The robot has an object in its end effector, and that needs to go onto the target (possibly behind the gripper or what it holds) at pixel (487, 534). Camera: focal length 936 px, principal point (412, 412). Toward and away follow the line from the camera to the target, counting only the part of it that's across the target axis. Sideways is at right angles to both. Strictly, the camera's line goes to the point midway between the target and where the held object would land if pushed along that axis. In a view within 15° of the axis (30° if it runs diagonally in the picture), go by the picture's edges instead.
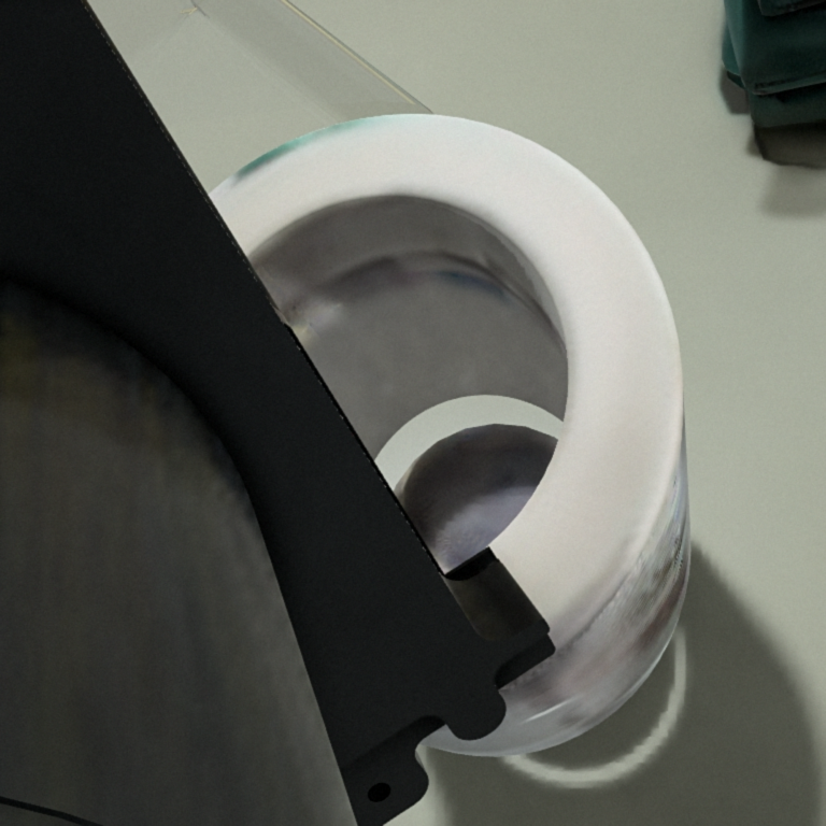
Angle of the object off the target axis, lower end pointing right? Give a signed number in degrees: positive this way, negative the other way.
1
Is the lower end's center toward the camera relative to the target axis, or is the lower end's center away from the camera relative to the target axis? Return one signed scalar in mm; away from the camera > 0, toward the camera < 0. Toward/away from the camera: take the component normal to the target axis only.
2
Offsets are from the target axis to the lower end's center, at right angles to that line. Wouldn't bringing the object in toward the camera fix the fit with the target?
Yes
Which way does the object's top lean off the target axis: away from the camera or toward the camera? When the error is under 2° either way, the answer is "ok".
ok
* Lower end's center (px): (480, 525)
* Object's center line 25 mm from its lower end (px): (462, 498)
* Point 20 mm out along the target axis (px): (474, 513)
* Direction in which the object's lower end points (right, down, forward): [0.25, 0.38, 0.89]
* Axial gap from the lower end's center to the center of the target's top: 3 mm
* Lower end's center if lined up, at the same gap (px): (485, 531)
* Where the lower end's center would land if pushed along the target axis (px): (483, 529)
